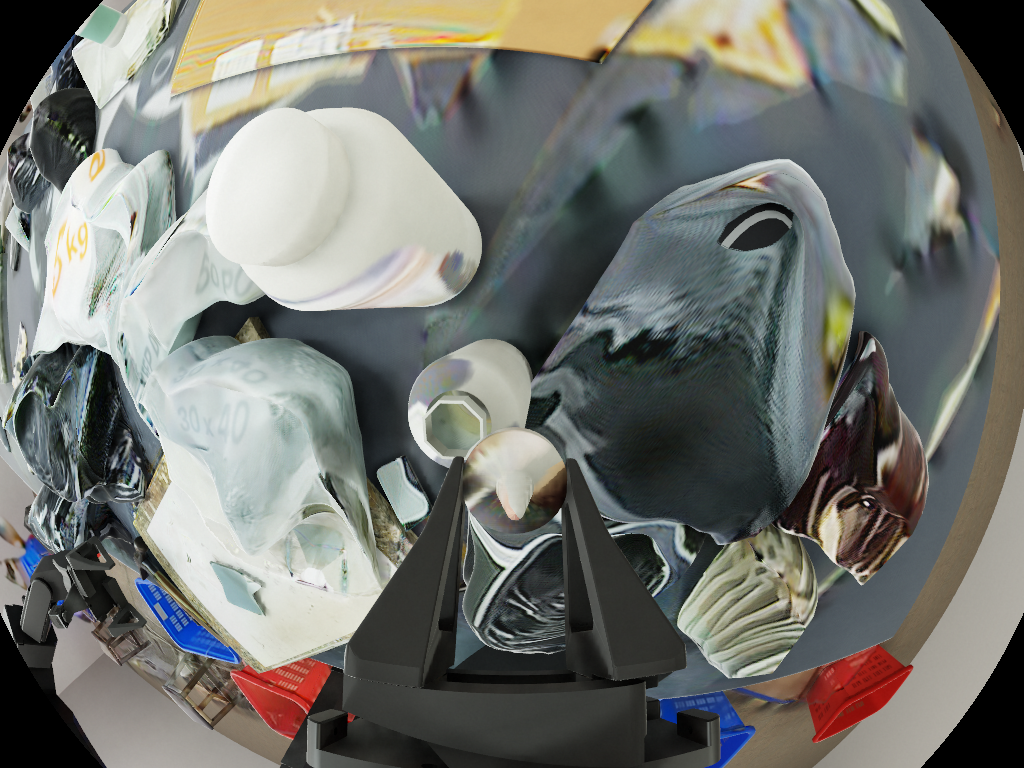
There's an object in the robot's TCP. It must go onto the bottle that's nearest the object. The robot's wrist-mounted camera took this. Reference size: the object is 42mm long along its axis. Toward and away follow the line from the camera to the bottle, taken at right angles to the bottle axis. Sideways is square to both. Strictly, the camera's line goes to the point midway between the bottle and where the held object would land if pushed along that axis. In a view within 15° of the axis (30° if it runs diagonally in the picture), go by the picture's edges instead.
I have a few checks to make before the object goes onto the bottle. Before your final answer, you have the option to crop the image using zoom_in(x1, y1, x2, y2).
zoom_in(320, 280, 640, 600)
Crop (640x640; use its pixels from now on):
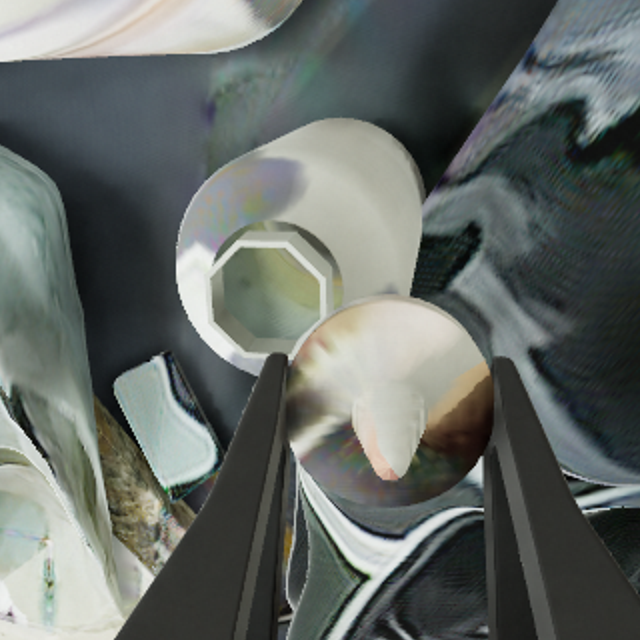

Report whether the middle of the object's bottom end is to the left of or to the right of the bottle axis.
Right

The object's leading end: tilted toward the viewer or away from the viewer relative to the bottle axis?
Away

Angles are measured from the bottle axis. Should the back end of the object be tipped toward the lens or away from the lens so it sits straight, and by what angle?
Away from the lens, 11.6°
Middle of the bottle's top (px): [265, 301]
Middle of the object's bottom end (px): [388, 390]
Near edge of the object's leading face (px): [429, 302]
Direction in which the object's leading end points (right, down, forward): [0.00, -0.02, 1.00]
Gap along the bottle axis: 36.4 mm
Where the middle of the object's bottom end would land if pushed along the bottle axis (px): [400, 324]
